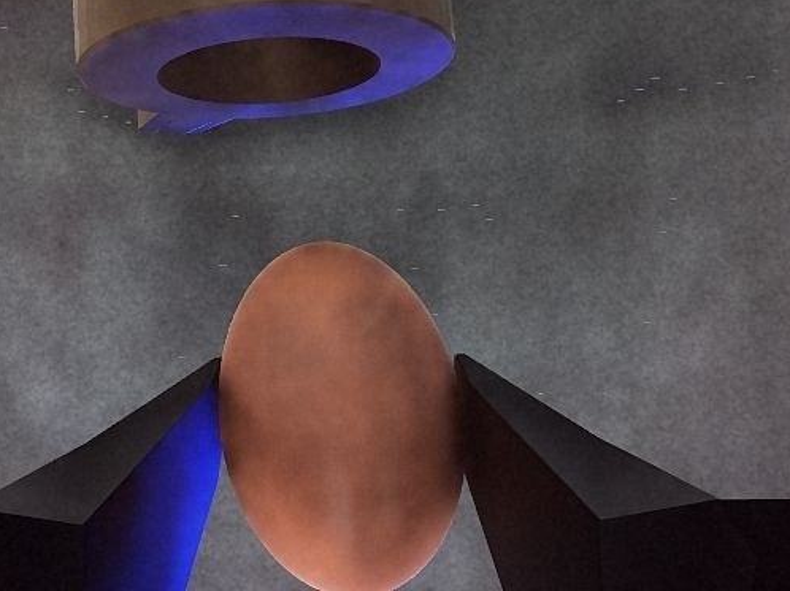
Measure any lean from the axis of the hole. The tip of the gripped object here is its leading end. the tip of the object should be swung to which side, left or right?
right

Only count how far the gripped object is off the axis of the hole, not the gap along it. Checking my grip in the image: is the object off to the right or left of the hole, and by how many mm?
Right, 5.6 mm

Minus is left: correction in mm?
-5.6 mm

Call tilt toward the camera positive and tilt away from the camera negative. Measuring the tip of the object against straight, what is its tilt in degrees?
-15°

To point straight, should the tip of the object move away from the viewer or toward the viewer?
toward
